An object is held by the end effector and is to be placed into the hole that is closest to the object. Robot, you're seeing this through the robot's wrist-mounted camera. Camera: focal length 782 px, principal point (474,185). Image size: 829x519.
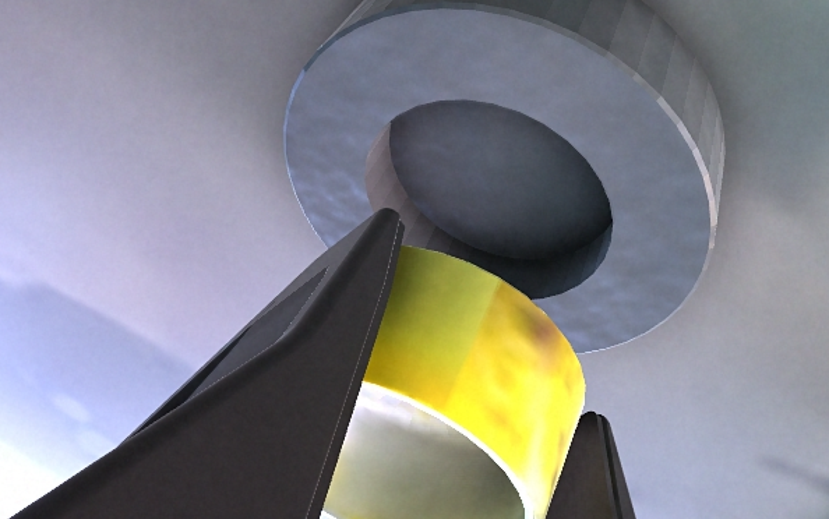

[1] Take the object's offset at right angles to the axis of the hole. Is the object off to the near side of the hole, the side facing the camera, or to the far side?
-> near

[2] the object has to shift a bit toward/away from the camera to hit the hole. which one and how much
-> away, 5.3 mm

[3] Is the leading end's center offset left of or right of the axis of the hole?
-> right

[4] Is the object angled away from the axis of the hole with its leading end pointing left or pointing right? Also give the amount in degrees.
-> right, 0.5°

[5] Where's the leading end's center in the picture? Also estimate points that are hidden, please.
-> (437,350)

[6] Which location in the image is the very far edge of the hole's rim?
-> (450,284)

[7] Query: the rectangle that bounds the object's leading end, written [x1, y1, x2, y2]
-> [300, 238, 586, 442]

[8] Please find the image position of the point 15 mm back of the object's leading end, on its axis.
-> (391,453)

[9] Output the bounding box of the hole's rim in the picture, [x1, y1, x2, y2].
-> [365, 100, 612, 300]

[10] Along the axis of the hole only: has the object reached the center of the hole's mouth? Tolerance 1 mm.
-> no

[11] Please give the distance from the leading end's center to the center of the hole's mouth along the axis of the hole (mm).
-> 32.1 mm

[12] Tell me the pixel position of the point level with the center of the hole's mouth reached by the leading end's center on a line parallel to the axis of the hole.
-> (507,193)

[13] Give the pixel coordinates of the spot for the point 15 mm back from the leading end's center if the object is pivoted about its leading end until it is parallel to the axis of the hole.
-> (393,452)
